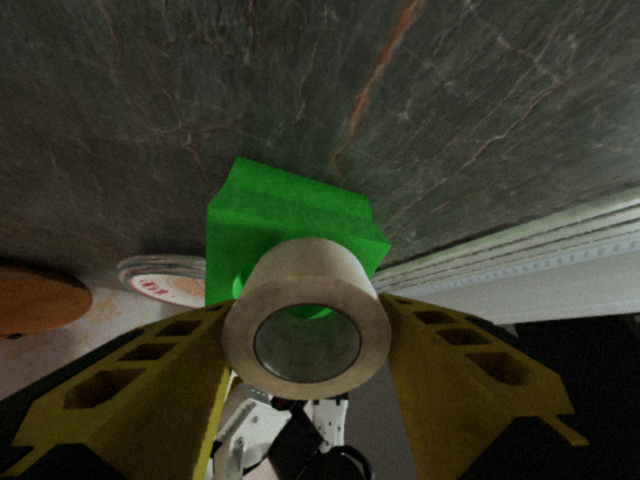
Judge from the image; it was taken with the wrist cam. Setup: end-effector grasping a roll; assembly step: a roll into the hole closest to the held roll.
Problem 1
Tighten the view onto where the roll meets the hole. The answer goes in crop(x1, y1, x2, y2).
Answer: crop(180, 150, 460, 430)
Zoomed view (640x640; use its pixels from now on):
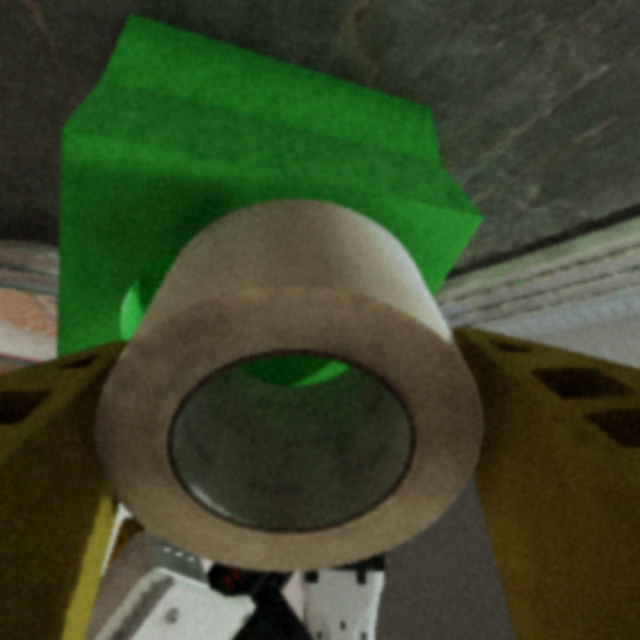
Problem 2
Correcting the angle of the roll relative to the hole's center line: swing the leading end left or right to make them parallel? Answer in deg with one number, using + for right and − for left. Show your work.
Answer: Leading end at (295, 322)
30 mm back along its center line: (293, 420)
If it were straight, that would be at (311, 441)
The difference has a component of 17.6 px left
At about 5.27 px/mm, that's 17.6 / 5.27 = 3.3 mm
Its tail end leans asin(3.3 / 30) = 6° that way, so its leading end points right
Answer: -6
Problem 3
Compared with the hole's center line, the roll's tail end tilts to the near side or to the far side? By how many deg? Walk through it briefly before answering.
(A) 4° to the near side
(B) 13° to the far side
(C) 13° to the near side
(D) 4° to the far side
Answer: If it were straight, the roll would be seen about 49° from end-on
It's seen about 36° from end-on
Its tail end leans 49 - 36 = 13° to the near side, so its leading end points to the far side
Answer: C
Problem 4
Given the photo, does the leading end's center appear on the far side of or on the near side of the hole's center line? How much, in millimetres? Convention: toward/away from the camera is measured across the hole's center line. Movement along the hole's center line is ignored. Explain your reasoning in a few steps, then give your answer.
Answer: Leading end at (295, 322), hole at (246, 326)
Gap along the axis ≈ 11.9 mm
Pushed straight in, it lands at (290, 288)
Its miss has a component of 33.1 px to the near side
Scale that way ≈ 2.48 px/mm
Offset = 33.1 / 2.48 = 13.3 mm
Answer: near side, 13.3 mm
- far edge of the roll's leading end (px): (297, 421)
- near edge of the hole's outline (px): (235, 233)
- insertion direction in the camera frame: [-0.15, -0.56, 0.82]
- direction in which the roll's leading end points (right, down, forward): [-0.04, -0.36, 0.93]
